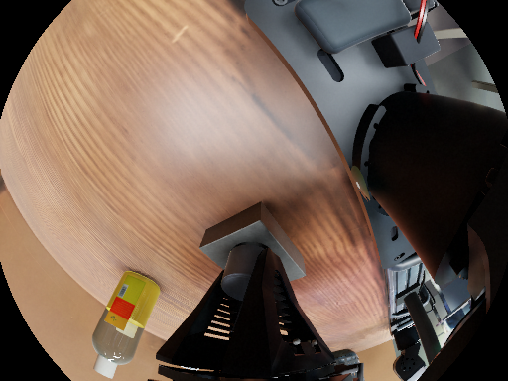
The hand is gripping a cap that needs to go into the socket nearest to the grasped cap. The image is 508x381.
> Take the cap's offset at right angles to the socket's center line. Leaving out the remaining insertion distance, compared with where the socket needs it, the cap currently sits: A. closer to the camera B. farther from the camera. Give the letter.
A

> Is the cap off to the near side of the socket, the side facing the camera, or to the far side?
near

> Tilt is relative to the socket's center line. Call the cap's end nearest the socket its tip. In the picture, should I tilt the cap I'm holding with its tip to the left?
Yes

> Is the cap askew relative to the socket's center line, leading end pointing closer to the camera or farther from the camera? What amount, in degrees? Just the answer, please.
Farther, 4°

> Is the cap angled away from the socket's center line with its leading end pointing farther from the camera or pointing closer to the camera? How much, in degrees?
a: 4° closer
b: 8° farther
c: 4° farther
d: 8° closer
c
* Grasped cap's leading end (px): (250, 260)
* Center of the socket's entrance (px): (251, 256)
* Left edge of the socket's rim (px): (230, 254)
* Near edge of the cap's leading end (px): (252, 244)
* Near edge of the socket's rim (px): (253, 241)
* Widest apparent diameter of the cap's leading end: 45 px
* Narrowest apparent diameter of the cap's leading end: 29 px
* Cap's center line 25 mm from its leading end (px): (245, 288)
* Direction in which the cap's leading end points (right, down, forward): [0.12, -0.42, 0.90]
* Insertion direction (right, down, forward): [0.06, -0.48, 0.87]
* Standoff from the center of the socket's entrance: 5.7 mm
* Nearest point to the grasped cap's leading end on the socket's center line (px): (251, 262)
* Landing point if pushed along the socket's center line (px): (251, 255)
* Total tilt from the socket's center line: 5°
